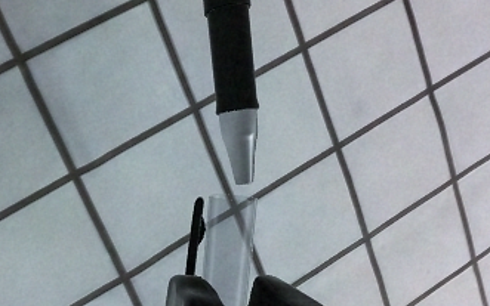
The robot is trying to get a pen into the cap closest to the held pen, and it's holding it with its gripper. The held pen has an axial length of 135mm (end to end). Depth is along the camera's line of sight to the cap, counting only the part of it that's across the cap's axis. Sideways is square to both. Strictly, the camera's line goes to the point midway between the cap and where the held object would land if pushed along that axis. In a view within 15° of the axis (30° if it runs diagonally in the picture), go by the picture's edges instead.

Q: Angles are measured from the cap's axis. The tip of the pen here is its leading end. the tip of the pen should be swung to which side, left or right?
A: left
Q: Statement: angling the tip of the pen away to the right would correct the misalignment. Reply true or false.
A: false
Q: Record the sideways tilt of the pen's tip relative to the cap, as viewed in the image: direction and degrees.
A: Right, 10°
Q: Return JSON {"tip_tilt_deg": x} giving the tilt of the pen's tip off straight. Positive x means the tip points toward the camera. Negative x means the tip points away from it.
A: {"tip_tilt_deg": 5}
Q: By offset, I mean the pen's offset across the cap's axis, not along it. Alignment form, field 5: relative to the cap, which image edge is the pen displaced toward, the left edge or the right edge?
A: Right edge
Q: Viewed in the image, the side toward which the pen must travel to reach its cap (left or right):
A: Left
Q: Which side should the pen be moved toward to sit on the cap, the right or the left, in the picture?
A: left
